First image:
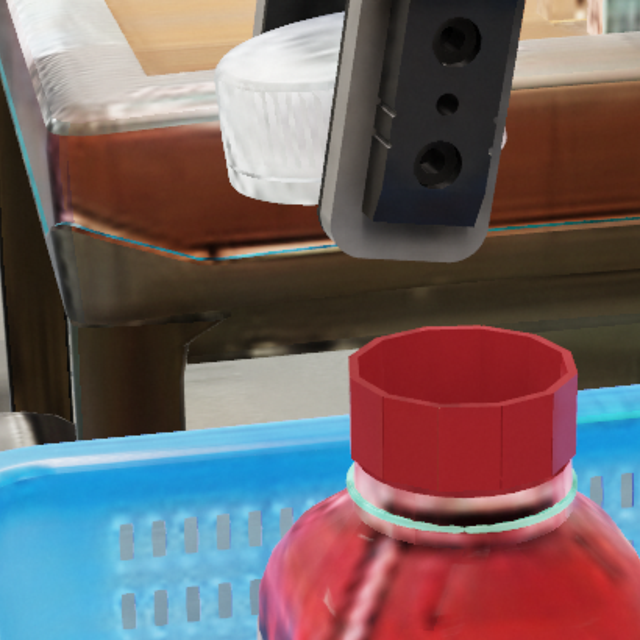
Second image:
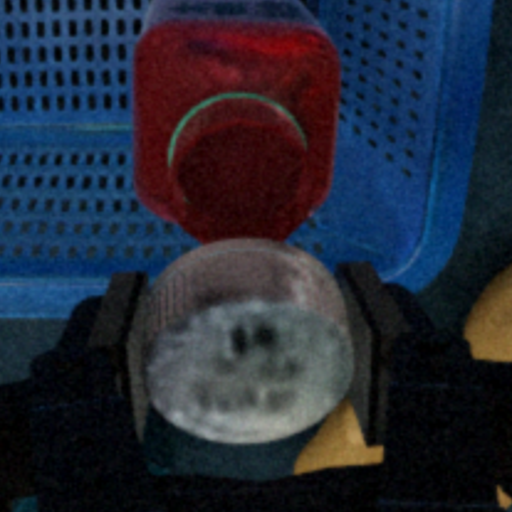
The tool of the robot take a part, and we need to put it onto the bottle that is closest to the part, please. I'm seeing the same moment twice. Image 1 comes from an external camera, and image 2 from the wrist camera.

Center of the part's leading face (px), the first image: [366, 154]
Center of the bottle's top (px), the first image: [461, 364]
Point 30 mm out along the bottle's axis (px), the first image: [461, 171]
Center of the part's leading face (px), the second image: [243, 319]
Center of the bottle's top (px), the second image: [242, 189]
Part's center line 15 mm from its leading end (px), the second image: [248, 373]
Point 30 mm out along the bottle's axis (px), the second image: [250, 251]
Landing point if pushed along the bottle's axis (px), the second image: [236, 242]
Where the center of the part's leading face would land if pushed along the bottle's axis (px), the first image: [369, 370]

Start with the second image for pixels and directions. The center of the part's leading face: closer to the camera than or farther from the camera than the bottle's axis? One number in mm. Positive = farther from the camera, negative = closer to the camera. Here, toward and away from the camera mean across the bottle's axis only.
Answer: 13.6

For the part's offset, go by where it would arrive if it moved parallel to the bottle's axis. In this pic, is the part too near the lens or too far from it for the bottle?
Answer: Too far

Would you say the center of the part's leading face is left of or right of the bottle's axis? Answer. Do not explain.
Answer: Left

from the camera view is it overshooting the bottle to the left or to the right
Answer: to the left

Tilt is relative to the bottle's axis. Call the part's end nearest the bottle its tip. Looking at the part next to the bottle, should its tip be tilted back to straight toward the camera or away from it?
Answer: Its tip should be tilted back away from the camera.

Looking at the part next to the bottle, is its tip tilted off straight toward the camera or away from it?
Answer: Its tip is tilted off toward the camera.

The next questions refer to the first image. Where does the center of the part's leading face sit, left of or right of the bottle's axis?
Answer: Left

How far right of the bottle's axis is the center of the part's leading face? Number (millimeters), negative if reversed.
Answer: -13.6
